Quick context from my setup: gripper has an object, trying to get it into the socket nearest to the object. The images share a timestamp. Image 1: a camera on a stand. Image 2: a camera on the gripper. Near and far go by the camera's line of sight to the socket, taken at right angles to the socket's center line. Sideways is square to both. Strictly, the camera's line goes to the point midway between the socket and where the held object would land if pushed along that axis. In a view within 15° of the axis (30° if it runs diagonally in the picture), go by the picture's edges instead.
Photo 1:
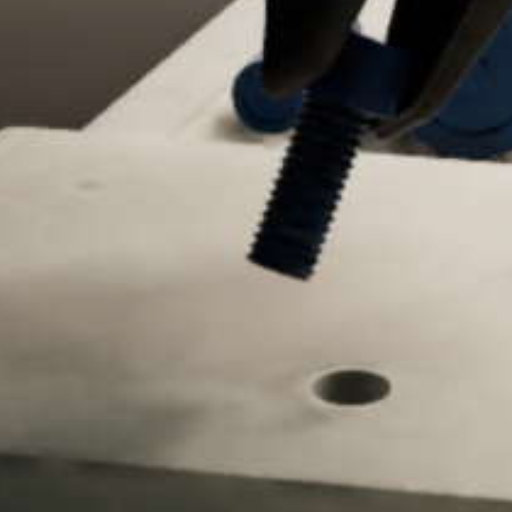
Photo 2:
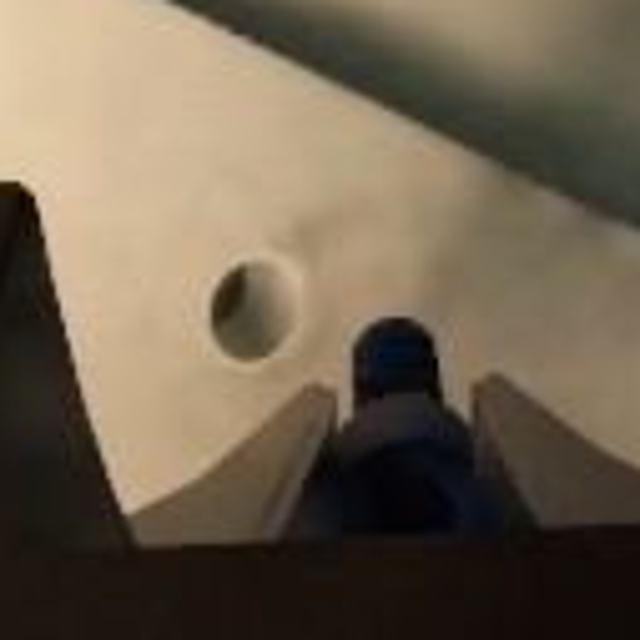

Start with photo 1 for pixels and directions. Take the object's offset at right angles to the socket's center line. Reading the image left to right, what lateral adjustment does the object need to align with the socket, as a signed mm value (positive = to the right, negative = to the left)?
+8.2 mm
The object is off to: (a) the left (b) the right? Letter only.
a
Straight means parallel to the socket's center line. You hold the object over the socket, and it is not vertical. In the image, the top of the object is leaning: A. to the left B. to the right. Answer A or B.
B
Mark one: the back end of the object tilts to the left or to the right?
right
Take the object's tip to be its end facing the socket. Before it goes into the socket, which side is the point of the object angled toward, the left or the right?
It's angled toward the left.
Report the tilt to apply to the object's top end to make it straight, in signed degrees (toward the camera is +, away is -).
+16.1°
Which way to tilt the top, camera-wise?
Toward the camera.
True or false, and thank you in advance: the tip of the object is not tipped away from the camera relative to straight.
True
